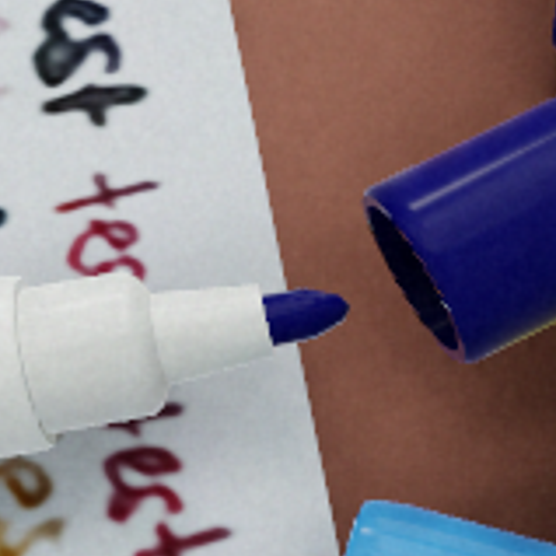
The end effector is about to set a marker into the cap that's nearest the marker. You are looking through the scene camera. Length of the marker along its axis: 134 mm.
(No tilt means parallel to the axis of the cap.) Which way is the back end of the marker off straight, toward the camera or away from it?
Away from the camera, by 8°.
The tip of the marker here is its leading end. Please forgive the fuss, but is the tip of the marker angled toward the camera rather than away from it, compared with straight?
Yes
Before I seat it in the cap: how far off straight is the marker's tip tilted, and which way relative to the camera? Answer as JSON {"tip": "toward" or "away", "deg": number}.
{"tip": "toward", "deg": 8}
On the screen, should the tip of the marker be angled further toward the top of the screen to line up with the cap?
Yes
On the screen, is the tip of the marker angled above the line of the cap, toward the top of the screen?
No
